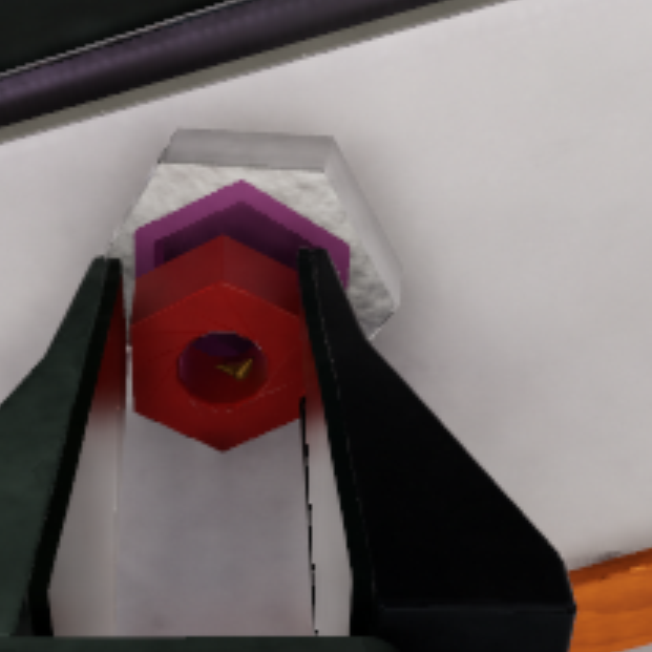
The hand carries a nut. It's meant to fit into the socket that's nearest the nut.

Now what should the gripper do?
Swing the nut's rear end 9.3° left and 2.1° towards the camera, pivoting on its leading end. Move the nut 0.1 cm right and 0.3 cm towards the camera. Then push it straight in.
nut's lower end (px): (223, 321)
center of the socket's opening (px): (239, 293)
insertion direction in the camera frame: [0.19, -0.50, 0.84]
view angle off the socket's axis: 28.3°
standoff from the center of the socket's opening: 0.5 cm
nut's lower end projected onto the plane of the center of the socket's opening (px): (228, 305)
